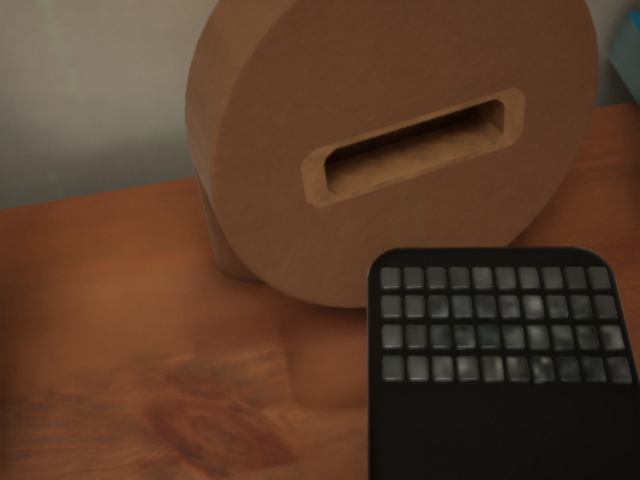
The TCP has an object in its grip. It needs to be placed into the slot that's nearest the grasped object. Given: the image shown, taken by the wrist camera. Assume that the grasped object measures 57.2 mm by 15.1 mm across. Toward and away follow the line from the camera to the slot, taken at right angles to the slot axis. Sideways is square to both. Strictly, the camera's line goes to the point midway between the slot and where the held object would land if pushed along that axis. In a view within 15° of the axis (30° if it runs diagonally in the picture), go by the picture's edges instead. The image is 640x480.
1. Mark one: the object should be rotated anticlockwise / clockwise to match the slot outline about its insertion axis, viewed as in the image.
anticlockwise

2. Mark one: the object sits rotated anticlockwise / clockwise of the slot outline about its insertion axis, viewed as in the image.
clockwise

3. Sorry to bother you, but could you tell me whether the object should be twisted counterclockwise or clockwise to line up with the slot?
Counterclockwise

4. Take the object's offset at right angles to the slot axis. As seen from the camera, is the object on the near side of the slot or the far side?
near

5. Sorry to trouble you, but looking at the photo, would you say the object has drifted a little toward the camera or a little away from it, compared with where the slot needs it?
toward

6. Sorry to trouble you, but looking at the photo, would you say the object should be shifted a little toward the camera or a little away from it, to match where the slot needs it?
away

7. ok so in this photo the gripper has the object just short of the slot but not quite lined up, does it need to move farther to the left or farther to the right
farther to the right

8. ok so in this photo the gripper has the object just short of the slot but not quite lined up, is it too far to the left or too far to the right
too far to the left

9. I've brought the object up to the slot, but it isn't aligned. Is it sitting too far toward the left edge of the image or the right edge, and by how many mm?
The left edge, 5.8 mm

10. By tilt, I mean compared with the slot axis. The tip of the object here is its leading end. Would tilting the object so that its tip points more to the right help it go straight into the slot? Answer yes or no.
no

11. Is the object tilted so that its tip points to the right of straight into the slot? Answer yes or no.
yes

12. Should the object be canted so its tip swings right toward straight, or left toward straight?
Left
